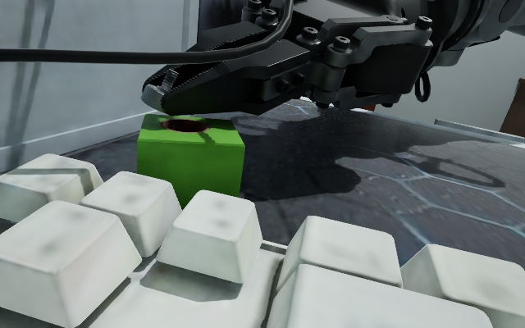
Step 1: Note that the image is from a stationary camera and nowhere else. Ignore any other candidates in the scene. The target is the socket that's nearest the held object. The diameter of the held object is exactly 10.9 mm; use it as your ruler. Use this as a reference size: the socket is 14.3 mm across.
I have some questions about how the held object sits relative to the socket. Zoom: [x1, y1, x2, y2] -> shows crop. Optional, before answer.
[80, 50, 240, 210]
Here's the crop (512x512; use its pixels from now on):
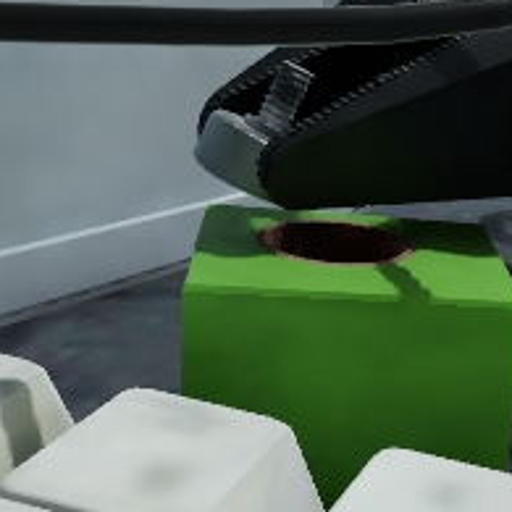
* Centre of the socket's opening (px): (335, 241)
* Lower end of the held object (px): (243, 182)
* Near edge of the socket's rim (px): (337, 263)
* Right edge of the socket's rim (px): (405, 246)
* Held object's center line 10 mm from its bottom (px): (286, 93)
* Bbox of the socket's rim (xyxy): [264, 221, 405, 263]
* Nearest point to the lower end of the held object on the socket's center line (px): (338, 191)
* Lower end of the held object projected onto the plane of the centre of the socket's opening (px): (242, 232)
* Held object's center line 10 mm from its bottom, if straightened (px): (245, 82)
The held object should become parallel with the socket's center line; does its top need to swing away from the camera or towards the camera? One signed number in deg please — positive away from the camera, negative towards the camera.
-4
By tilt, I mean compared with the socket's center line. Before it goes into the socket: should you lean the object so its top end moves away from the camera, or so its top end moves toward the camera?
toward
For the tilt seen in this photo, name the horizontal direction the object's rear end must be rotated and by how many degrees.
Left, 22°
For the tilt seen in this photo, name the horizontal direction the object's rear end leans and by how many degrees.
Right, 22°
